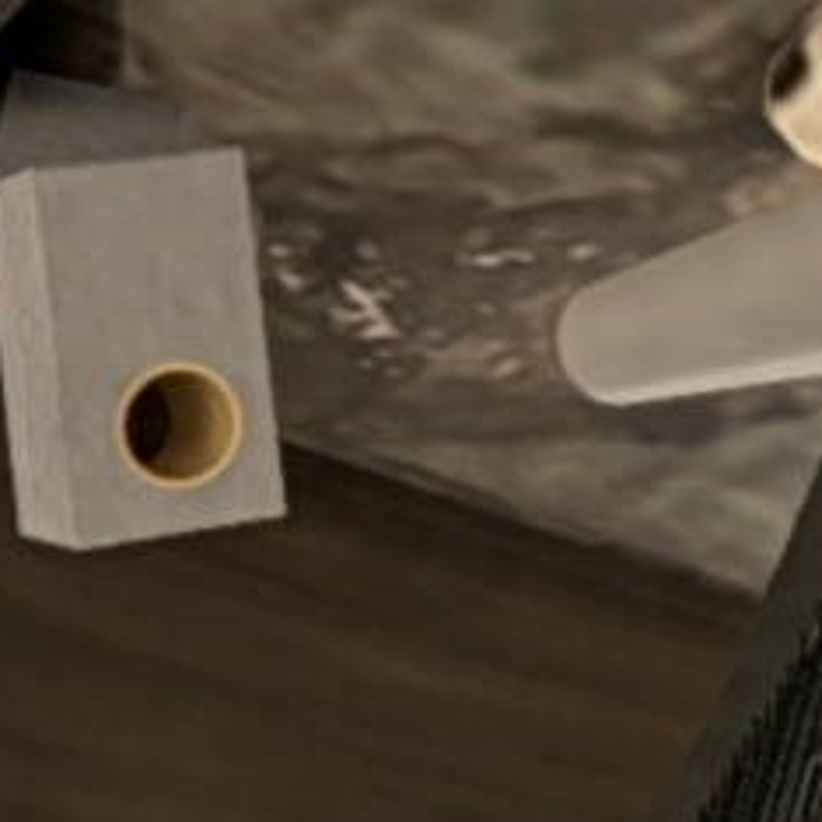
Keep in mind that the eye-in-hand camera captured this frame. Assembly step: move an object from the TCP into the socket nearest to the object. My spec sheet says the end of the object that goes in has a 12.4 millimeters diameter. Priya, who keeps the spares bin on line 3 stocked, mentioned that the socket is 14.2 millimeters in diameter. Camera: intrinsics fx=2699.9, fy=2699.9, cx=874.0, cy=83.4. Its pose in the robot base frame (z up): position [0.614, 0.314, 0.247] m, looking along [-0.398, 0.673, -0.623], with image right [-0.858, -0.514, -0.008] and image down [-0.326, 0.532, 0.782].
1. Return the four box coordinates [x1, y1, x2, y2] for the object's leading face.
[553, 280, 669, 404]

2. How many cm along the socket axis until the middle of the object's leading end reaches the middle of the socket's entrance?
Unclear when looking along the axis: about 12.30 to 16.00 cm. A side view would help.

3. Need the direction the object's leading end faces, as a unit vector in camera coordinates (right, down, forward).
[-0.46, 0.19, 0.87]

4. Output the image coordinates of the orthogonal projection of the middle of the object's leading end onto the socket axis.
(562, 444)

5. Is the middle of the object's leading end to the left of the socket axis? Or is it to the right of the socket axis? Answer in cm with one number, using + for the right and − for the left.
0.43

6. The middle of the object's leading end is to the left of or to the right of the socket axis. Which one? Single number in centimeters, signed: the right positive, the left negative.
0.43

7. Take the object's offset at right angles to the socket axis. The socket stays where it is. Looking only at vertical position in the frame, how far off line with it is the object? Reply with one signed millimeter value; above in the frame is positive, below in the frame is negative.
+8.4 mm

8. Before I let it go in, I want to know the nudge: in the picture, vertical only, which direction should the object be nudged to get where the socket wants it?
Down

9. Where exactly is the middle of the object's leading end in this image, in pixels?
(611, 342)

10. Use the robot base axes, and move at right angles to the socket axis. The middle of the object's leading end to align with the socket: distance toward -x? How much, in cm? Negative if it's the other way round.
-0.18

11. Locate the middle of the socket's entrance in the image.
(179, 425)

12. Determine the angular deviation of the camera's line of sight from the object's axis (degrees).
22.5°

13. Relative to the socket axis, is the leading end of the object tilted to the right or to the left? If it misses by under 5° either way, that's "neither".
neither

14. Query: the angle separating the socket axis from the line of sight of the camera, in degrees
12.4°

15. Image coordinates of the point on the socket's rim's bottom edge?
(177, 480)

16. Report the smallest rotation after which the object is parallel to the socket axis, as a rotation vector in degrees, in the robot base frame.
[-5, 0, -1]

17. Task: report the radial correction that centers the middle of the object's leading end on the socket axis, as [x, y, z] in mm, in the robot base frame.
[1.8, 4.3, 8.2]

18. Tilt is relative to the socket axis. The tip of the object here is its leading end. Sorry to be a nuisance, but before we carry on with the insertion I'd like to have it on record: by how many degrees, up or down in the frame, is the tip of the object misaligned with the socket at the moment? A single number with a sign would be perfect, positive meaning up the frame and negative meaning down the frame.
-5.0°

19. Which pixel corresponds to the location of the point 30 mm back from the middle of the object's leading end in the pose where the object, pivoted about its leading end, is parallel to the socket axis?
(760, 335)

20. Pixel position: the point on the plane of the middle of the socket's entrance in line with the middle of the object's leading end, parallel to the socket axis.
(214, 360)
